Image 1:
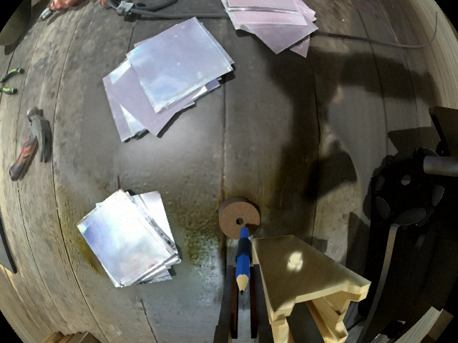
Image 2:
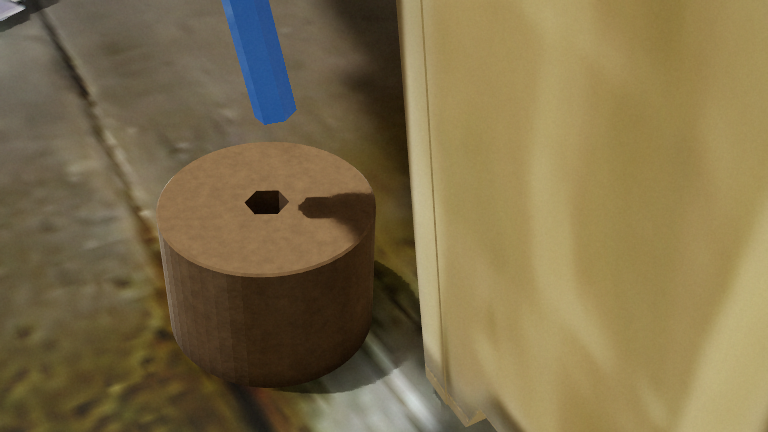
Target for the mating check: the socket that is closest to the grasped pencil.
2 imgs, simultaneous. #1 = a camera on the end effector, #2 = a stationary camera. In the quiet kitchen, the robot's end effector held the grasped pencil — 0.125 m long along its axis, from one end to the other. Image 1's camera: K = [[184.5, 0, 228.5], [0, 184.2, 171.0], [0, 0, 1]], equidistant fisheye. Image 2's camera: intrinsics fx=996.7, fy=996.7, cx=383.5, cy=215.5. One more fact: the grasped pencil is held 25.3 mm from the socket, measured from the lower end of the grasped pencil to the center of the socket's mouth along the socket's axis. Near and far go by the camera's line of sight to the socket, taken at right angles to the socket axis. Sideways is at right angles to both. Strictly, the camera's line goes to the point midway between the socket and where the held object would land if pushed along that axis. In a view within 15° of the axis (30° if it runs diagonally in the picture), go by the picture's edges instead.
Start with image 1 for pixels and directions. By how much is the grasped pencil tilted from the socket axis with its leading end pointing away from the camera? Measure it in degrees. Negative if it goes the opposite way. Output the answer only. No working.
10
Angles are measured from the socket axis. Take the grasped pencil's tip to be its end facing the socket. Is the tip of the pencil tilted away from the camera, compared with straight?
Yes
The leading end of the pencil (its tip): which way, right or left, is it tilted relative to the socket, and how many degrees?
Right, 6°
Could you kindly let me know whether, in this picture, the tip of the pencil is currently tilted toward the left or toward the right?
The tip is tilted toward the right.
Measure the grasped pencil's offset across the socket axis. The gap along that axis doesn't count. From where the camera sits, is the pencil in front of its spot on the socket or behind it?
behind
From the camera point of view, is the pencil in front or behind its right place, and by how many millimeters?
Behind, 2.8 mm
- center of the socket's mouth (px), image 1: (239, 221)
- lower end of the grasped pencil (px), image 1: (244, 230)
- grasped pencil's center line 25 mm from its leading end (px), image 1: (244, 236)
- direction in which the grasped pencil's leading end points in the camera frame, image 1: [0.09, 0.05, 0.99]
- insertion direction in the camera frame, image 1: [-0.07, -0.07, 0.99]
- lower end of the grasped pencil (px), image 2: (275, 113)
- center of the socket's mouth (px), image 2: (266, 202)
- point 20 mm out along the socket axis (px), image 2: (263, 131)
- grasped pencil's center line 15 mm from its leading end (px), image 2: (259, 52)
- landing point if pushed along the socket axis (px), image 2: (279, 204)
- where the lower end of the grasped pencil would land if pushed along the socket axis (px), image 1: (241, 222)
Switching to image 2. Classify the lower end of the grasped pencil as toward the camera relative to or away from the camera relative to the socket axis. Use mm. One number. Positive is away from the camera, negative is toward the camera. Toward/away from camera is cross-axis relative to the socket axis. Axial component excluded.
-1.1
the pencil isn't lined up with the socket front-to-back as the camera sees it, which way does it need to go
back, away from the camera
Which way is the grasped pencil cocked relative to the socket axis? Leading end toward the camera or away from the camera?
toward
